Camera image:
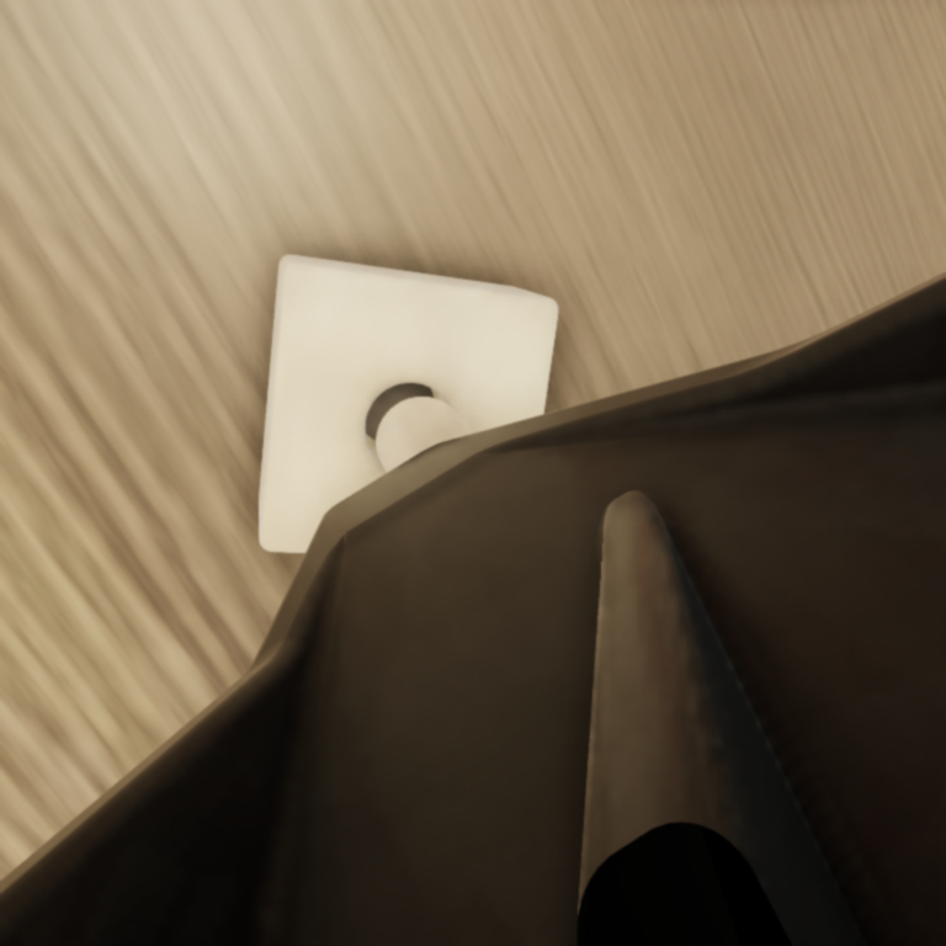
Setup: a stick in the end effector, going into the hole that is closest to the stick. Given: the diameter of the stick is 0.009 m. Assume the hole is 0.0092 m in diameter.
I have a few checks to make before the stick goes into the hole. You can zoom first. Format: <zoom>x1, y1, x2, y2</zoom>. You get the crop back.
<zoom>340, 340, 500, 500</zoom>
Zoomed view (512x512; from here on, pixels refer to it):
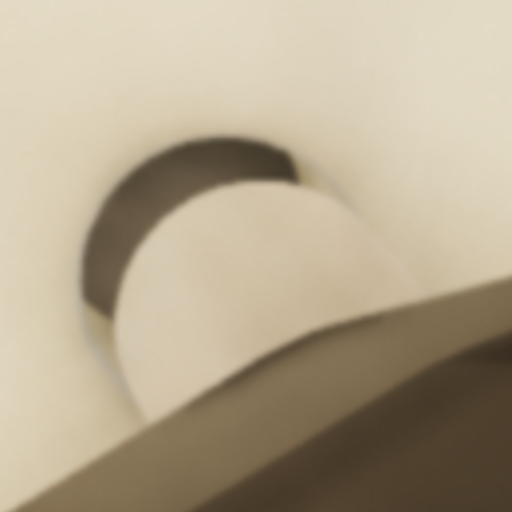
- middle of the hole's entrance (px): (226, 283)
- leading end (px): (254, 315)
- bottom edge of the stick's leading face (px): (253, 451)
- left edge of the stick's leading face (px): (112, 324)
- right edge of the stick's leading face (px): (393, 307)
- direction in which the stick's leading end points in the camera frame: [-0.24, -0.32, 0.92]
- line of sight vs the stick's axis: 20°
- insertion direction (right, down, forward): [-0.20, -0.24, 0.95]
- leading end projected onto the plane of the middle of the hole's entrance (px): (233, 287)
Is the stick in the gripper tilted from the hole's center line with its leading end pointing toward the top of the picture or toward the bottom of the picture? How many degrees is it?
5° up
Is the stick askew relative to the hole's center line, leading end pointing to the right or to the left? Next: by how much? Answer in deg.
3° left
